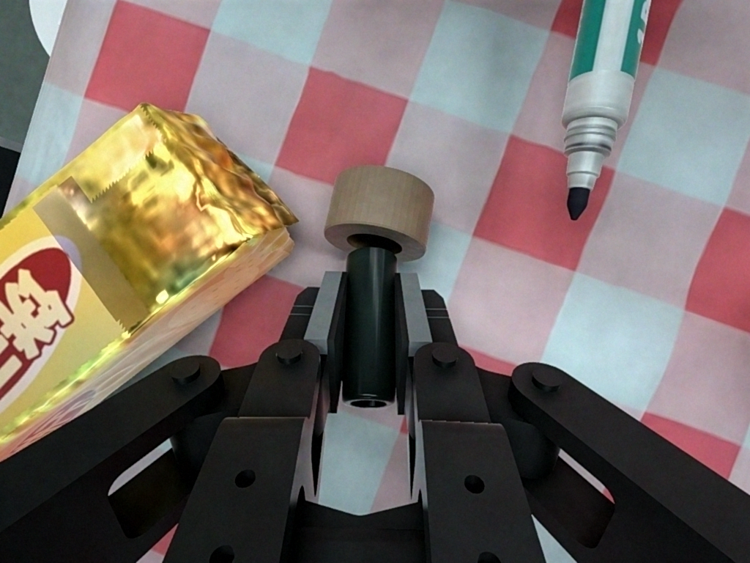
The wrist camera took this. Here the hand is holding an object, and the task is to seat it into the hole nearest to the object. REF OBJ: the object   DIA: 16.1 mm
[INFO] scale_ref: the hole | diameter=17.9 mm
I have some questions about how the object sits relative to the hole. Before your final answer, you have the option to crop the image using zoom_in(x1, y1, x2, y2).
zoom_in(240, 210, 470, 440)
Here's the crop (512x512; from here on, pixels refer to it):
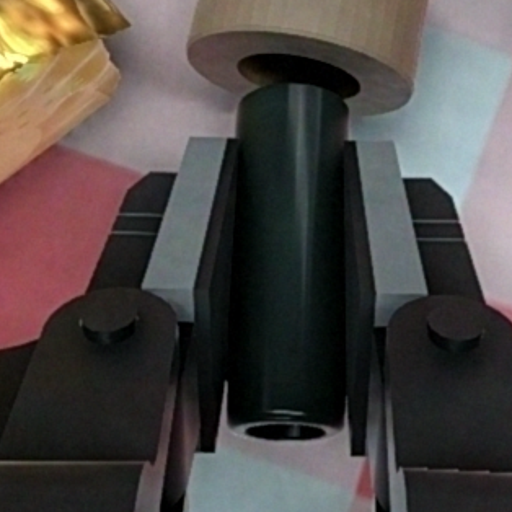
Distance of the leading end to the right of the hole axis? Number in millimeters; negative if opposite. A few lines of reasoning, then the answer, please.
Leading end at [292, 112], hole at [298, 78]
Gap along the axis ≈ 5.1 mm
Pushed straight in, it lands at [299, 79]
Its miss has a component of 0.7 px to the right
Scale that way ≈ 7.03 px/mm
Offset = 0.7 / 7.03 = 0.1 mm
Final answer: 0.1
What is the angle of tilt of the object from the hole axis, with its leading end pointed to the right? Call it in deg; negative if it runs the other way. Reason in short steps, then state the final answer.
Leading end at [292, 112]
30 mm back along its center line: [287, 318]
If it were straight, that would be at [251, 325]
The difference has a component of 33.3 px to the right
At about 7.78 px/mm, that's 33.3 / 7.78 = 4.3 mm
Its back end leans asin(4.3 / 30) = 8° that way, so its leading end points to the left
Final answer: -8
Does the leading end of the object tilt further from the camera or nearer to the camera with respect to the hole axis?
Further
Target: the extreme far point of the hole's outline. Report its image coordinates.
[294, 97]
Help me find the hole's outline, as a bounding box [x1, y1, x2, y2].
[236, 53, 360, 100]
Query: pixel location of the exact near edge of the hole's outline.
[302, 56]
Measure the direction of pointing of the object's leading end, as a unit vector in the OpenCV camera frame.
[0.02, -0.88, 0.48]
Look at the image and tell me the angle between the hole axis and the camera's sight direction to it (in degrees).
71
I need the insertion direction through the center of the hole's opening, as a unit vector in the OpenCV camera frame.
[0.18, -0.95, 0.24]
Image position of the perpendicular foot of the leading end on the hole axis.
[292, 112]
